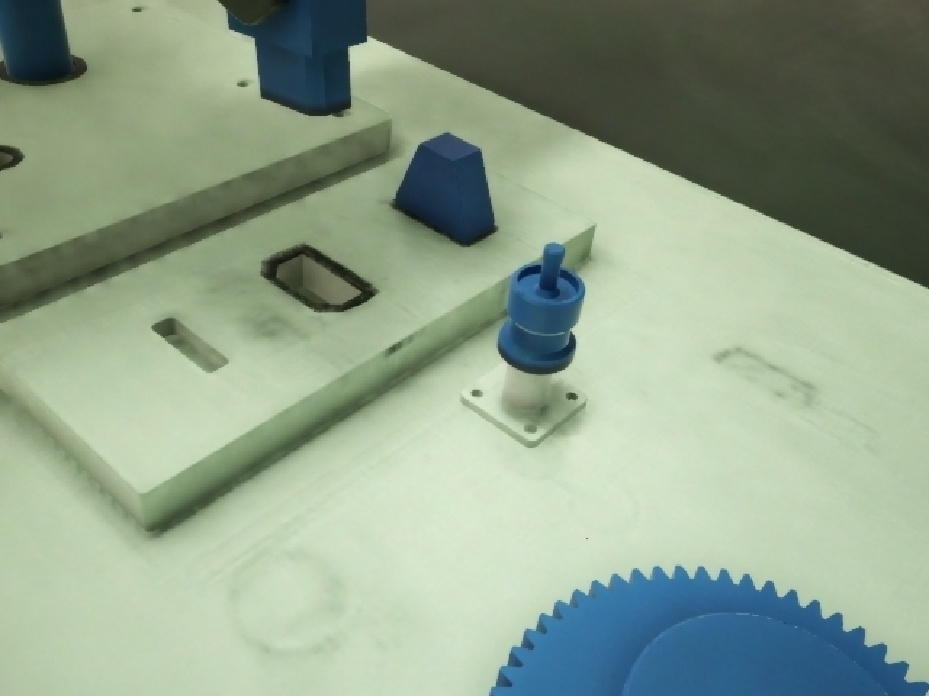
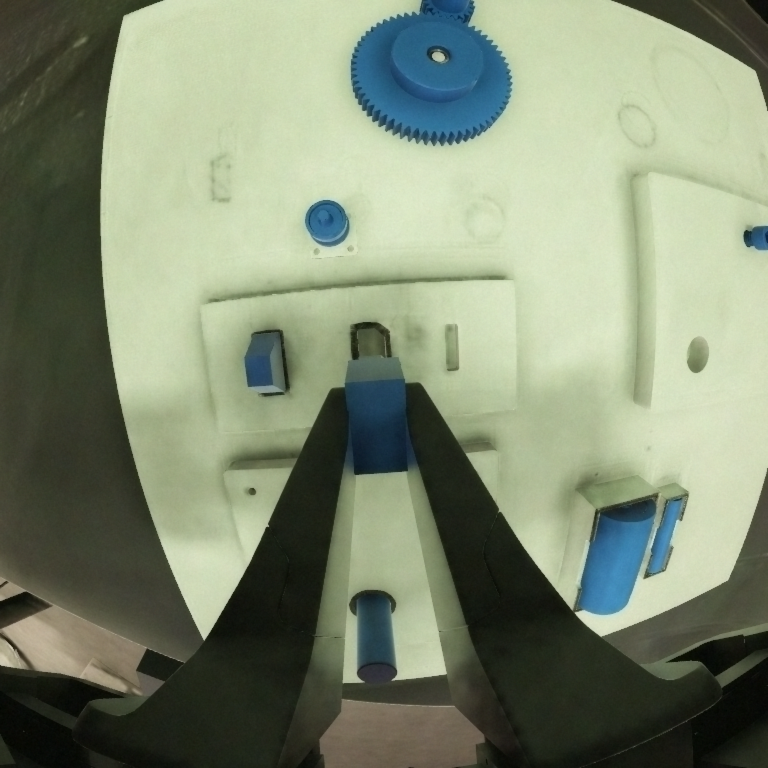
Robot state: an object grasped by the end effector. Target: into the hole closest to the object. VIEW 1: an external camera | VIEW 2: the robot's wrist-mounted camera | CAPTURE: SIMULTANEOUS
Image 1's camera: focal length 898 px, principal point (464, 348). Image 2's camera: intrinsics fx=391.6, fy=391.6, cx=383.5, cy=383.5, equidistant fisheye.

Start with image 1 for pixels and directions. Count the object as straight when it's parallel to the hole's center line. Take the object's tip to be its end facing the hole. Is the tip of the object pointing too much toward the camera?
Yes
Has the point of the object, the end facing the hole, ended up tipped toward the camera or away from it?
Toward the camera
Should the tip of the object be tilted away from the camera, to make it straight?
Yes
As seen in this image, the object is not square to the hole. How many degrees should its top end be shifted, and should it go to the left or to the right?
3 degrees, to the right
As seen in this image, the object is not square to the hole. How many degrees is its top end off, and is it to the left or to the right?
3 degrees, to the left
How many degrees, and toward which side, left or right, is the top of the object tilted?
3 degrees, left
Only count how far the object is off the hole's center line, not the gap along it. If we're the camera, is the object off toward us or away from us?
away from us
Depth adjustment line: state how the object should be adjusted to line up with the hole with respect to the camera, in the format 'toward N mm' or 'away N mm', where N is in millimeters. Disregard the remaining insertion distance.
toward 2.4 mm
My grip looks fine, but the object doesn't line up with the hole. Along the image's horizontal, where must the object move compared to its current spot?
To the right of it.
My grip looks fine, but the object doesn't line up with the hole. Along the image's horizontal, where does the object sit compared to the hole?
To the left of it.
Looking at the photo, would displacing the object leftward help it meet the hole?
No
